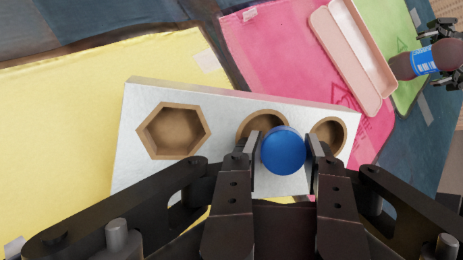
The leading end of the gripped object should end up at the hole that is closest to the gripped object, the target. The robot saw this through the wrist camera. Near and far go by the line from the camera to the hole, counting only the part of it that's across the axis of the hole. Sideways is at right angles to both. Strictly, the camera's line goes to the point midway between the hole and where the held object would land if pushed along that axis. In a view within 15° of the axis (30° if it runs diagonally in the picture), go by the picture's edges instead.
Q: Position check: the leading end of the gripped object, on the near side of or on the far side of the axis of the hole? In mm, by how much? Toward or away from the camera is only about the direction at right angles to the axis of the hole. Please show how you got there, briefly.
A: Leading end at [282, 146], hole at [264, 136]
Gap along the axis ≈ 9.0 mm
Pushed straight in, it lands at [277, 141]
Its miss has a component of 12.8 px to the far side
Scale that way ≈ 1.17 px/mm
Offset = 12.8 / 1.17 = 10.9 mm
So: Far side, 10.9 mm
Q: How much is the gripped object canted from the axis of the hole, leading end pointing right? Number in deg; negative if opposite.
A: 10
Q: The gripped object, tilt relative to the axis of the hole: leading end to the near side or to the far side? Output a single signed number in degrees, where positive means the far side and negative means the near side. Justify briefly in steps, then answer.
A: Leading end at [282, 146]
10 mm back along its center line: [283, 150]
If it were straight, that would be at [289, 153]
The difference has a component of 5.5 px to the near side
At about 1.22 px/mm, that's 5.5 / 1.22 = 4.5 mm
Its rear end leans asin(4.5 / 10) = 27° that way, so its leading end points to the far side
So: 27
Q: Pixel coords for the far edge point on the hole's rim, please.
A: [277, 151]
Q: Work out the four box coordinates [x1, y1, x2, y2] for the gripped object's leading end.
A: [261, 125, 304, 168]
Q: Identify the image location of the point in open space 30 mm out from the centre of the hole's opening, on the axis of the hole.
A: [281, 157]
